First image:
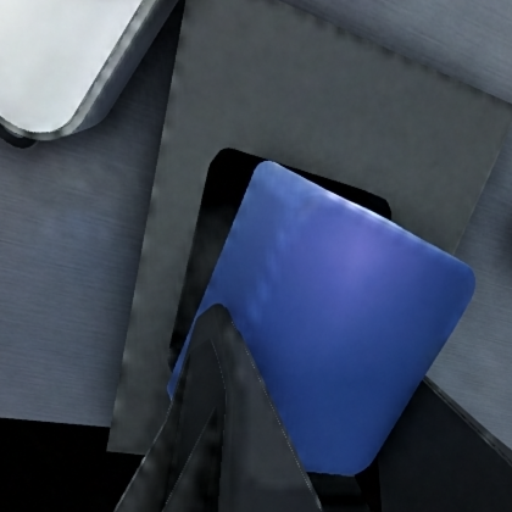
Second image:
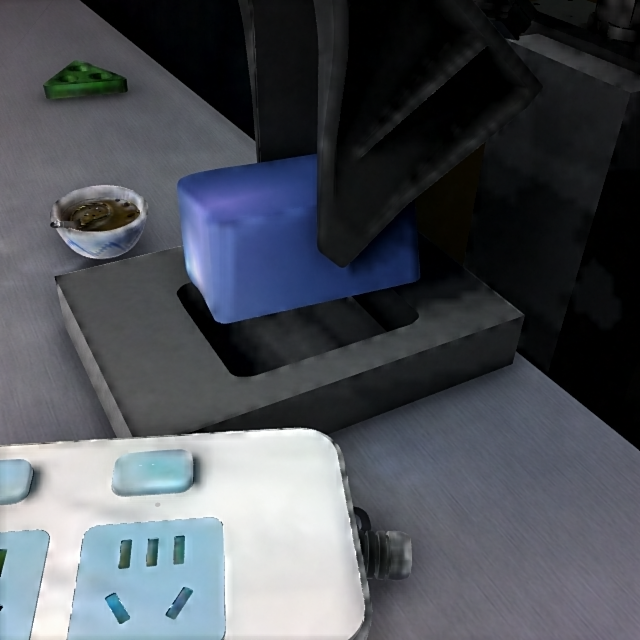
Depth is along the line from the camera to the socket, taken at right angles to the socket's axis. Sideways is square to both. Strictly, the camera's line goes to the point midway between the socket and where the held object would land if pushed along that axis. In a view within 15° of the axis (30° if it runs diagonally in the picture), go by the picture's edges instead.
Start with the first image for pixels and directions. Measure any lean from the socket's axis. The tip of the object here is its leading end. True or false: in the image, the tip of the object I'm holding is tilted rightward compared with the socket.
False

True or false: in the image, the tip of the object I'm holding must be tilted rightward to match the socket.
True

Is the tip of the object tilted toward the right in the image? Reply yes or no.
no

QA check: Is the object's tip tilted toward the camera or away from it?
The tip is tilted 8° toward the camera.

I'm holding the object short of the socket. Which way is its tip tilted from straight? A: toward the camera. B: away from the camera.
A

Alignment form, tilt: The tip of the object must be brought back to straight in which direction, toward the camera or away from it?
The tip must be brought back 8° away from the camera.

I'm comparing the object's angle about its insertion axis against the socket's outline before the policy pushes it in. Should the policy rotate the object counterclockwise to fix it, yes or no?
Yes.

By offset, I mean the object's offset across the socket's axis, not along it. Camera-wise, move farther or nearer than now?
Nearer

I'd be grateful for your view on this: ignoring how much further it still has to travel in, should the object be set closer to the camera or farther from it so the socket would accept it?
closer

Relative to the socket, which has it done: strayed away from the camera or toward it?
away
